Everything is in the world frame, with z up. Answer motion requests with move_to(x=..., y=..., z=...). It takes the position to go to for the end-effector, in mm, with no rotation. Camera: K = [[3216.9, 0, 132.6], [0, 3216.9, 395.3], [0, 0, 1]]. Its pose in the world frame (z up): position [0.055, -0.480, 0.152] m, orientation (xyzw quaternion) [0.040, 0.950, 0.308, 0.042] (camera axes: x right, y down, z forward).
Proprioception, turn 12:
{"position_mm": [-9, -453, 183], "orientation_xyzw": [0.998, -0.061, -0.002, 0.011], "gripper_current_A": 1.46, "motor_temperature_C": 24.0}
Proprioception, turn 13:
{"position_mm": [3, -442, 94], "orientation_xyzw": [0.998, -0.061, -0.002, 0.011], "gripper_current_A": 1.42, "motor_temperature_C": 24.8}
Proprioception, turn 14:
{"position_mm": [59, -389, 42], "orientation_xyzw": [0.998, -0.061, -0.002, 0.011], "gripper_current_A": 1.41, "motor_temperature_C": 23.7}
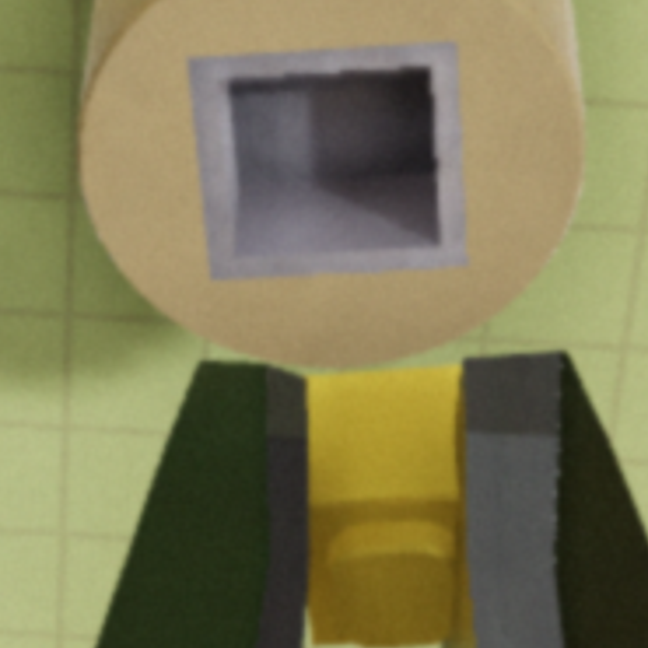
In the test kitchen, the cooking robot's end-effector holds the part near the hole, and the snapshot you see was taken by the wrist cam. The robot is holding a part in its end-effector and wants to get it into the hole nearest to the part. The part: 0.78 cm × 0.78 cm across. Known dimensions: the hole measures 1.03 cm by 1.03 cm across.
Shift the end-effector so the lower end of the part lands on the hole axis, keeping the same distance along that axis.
move_to(x=62, y=-393, z=42)
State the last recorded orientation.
[0.998, -0.061, -0.002, 0.011]
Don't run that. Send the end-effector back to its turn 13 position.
move_to(x=3, y=-442, z=94)
